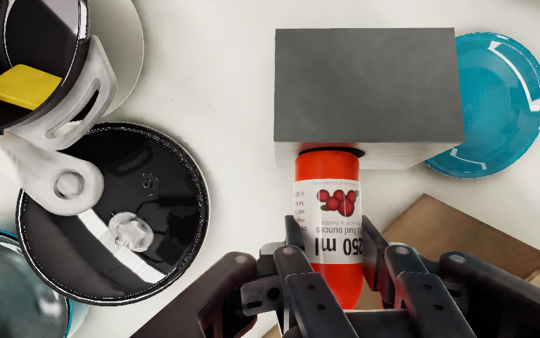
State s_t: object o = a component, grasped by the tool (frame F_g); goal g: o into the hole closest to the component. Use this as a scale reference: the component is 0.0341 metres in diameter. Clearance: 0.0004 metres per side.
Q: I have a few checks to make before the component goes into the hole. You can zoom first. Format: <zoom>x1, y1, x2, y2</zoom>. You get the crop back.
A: <zoom>230, 138, 430, 338</zoom>
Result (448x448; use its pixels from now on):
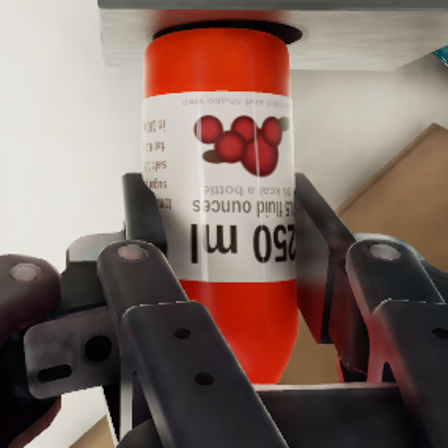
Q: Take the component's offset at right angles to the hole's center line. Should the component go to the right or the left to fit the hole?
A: It should go to the right.
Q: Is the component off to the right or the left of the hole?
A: It's off to the left.
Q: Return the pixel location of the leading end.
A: [214, 40]
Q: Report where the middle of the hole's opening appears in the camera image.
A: [225, 37]
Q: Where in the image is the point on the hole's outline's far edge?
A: [225, 52]
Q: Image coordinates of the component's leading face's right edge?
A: [284, 39]
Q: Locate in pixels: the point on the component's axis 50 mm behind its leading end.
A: [218, 259]
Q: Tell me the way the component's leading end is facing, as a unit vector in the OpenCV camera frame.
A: [0.01, -0.98, 0.18]
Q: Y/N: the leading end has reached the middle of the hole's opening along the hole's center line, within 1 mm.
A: Yes
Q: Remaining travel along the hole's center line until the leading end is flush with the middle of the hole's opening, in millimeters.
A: 1 mm
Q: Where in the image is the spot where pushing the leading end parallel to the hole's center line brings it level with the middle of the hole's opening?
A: [214, 38]
